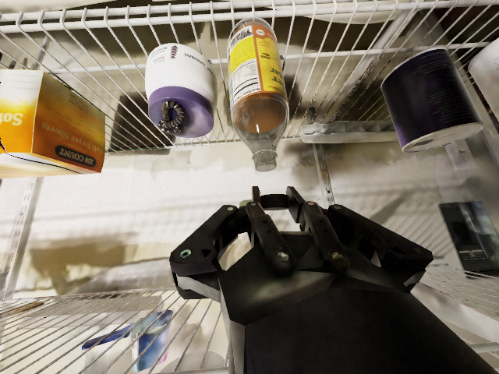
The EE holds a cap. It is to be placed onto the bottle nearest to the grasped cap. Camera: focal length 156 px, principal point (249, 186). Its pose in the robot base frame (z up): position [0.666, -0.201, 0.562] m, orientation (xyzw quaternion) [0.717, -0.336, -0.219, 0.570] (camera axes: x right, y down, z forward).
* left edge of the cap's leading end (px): (259, 197)
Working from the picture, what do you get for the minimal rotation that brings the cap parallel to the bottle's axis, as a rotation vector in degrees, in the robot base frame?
[2, 2, 0]
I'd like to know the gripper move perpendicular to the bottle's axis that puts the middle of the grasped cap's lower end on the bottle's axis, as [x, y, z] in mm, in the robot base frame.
[-6.7, 0.2, 0.0]
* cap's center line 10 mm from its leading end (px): (274, 206)
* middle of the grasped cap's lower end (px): (273, 196)
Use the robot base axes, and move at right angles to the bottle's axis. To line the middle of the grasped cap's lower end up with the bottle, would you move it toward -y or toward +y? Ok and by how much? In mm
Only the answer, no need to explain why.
+y, 0.2 mm
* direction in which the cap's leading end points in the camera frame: [-0.01, -0.97, 0.25]
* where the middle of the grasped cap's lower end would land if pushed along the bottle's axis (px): (270, 166)
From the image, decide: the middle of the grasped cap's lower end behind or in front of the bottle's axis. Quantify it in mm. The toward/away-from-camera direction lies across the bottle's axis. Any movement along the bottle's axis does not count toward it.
Hard to tell from this view: somewhere between 10.0 mm in front and 4.0 mm behind. I'd look again from closer, or from another side.
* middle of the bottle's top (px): (265, 168)
